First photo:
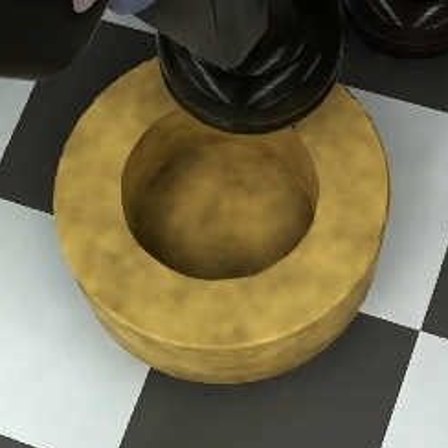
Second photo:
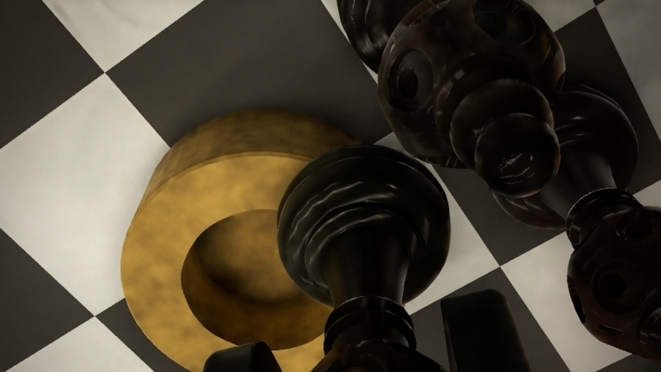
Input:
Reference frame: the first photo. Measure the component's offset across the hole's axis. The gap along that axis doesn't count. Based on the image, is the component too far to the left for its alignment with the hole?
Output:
No
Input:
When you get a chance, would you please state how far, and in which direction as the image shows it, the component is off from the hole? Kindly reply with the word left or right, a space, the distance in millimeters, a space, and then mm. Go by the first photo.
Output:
right 6.5 mm
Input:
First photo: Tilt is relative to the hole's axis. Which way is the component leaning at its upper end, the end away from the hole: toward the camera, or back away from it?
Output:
Toward the camera
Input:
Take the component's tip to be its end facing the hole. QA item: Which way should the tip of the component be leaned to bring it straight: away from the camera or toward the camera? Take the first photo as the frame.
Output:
The tip should be leaned 5° toward the camera.
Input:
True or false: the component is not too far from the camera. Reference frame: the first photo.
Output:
False
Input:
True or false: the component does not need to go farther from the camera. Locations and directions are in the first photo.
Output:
True
